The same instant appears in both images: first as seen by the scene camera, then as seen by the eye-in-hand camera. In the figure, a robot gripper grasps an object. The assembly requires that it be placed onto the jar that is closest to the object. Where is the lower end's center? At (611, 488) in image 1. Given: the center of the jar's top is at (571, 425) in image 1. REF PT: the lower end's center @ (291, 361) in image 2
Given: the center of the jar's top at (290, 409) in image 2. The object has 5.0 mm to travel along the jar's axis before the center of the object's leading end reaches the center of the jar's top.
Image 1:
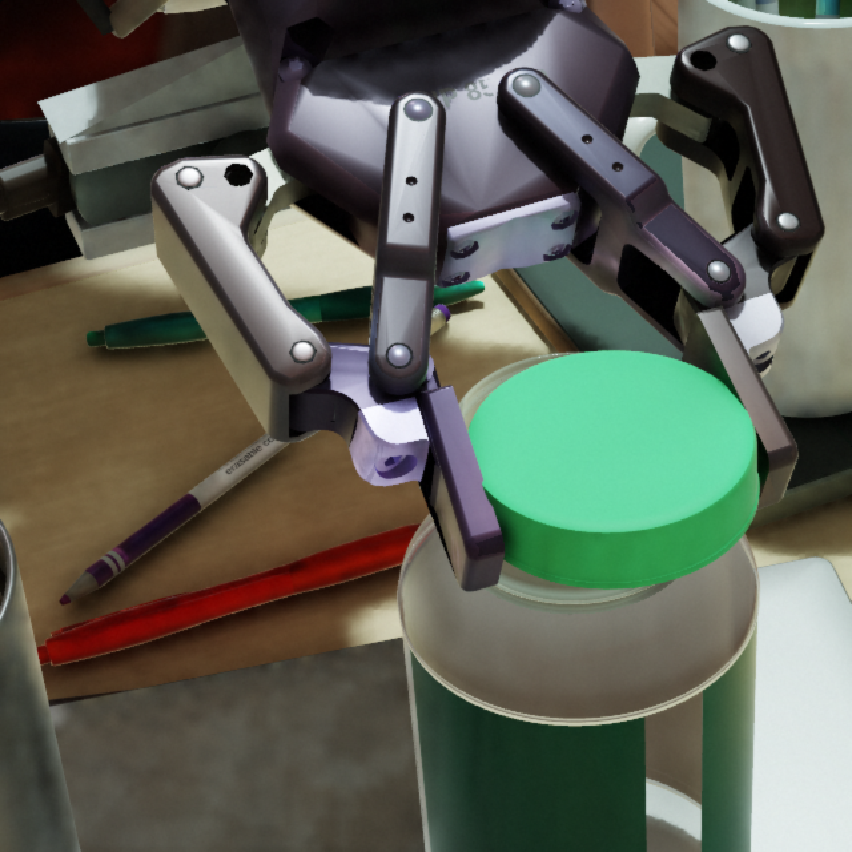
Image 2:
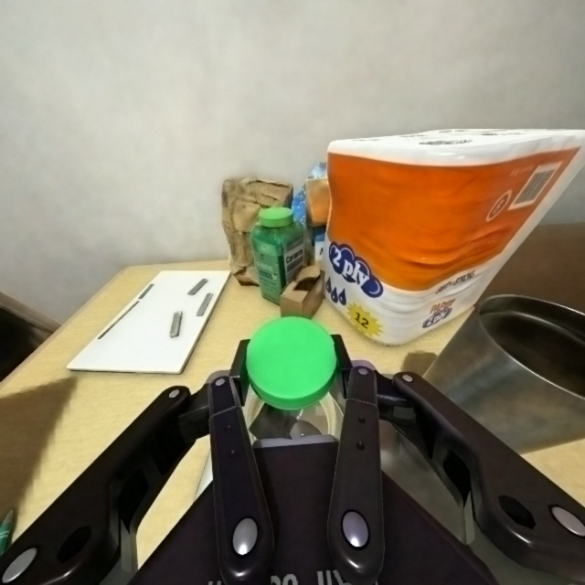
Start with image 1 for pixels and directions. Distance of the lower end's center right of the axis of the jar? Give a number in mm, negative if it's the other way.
+7.8
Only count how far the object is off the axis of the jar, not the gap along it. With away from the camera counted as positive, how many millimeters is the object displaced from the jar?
-26.4 mm
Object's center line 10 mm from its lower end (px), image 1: (610, 450)
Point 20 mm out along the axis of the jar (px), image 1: (568, 351)
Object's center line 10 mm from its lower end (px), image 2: (291, 353)
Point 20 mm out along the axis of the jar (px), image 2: (288, 394)
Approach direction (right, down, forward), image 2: [0.03, 0.76, 0.65]
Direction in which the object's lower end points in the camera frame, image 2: [0.03, 0.76, 0.65]
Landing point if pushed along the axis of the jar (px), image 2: (291, 365)
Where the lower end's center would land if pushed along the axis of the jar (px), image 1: (611, 507)
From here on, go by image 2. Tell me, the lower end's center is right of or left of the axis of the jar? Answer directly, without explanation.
Right
